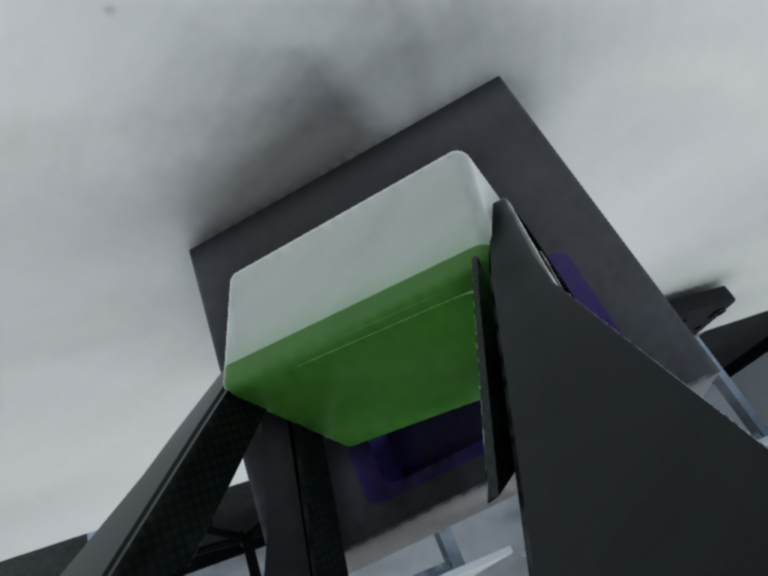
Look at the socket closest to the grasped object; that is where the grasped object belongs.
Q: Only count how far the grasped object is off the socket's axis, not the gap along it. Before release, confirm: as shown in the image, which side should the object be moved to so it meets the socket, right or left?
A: Right
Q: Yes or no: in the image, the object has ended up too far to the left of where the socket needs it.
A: Yes
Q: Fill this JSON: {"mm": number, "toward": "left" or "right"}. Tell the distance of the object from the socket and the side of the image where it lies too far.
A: {"mm": 4, "toward": "left"}
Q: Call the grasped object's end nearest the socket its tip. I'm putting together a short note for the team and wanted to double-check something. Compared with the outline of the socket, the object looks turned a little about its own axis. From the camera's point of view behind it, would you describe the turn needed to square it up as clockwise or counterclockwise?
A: Counterclockwise
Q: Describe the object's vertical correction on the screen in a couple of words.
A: Move it down
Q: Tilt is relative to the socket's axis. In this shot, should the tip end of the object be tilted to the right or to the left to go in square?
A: It should be tilted to the left.
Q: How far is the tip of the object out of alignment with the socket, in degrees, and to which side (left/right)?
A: 15 degrees, right
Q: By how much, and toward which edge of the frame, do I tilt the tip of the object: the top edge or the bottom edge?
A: 7° toward the top edge
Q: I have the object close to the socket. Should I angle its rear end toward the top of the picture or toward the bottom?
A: Bottom
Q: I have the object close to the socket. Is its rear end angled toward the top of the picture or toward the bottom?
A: Top
